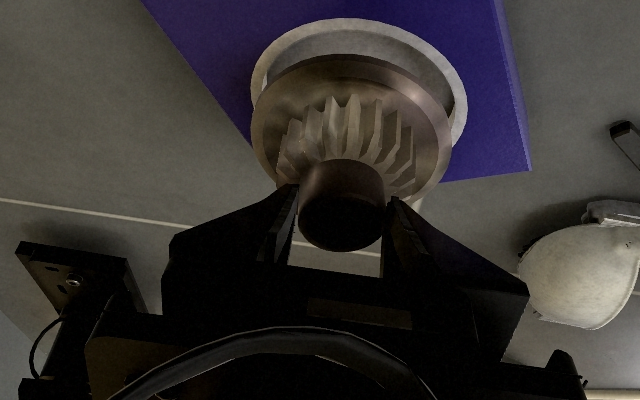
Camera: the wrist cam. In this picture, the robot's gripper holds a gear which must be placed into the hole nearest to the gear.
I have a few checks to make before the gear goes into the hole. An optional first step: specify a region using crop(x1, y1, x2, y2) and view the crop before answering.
crop(190, 0, 560, 370)
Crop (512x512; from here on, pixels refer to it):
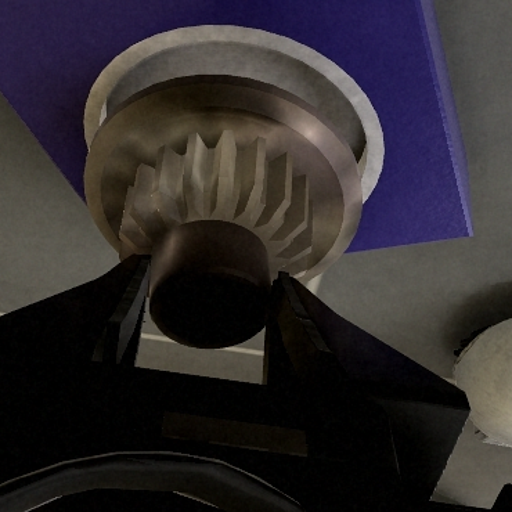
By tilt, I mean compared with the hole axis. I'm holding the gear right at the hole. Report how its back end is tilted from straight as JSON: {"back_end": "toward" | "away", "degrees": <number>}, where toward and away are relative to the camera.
{"back_end": "toward", "degrees": 7}
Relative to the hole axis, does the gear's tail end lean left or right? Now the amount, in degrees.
right, 1°
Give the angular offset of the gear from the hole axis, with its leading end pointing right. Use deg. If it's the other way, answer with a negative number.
-1
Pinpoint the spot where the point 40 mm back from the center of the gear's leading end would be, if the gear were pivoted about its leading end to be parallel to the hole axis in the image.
[205, 305]
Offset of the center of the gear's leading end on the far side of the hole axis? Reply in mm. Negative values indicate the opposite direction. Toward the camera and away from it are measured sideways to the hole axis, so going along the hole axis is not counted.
-0.8
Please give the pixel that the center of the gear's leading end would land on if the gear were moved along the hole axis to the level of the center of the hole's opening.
[228, 150]
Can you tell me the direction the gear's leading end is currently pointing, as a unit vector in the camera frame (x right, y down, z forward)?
[0.11, -0.75, 0.66]
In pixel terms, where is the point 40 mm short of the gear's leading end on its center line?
[210, 295]
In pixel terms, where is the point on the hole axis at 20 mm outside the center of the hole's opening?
[223, 203]
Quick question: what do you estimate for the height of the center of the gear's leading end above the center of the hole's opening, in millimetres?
15.8 mm
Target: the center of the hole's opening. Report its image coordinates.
[231, 152]
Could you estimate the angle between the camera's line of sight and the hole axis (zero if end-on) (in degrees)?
47°
